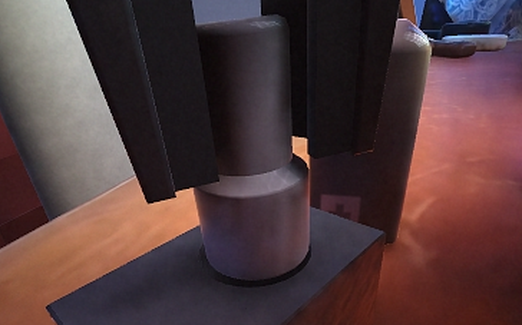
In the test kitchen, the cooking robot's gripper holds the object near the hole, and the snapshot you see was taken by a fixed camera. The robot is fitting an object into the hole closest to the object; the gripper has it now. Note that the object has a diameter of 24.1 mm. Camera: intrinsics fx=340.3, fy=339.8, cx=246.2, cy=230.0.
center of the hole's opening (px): (254, 249)
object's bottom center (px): (257, 248)
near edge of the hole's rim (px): (257, 287)
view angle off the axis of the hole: 55°
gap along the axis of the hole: 1.4 mm
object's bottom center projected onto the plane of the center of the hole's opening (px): (257, 253)
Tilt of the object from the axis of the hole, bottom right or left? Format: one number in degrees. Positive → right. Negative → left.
1
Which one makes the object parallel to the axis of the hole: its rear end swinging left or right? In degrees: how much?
1° right
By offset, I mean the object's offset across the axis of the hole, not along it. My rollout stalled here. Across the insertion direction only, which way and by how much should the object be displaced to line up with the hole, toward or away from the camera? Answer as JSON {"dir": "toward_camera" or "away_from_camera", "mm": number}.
{"dir": "away_from_camera", "mm": 1.7}
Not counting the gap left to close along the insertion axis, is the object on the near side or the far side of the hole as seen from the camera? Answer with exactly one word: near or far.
near
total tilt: 1°
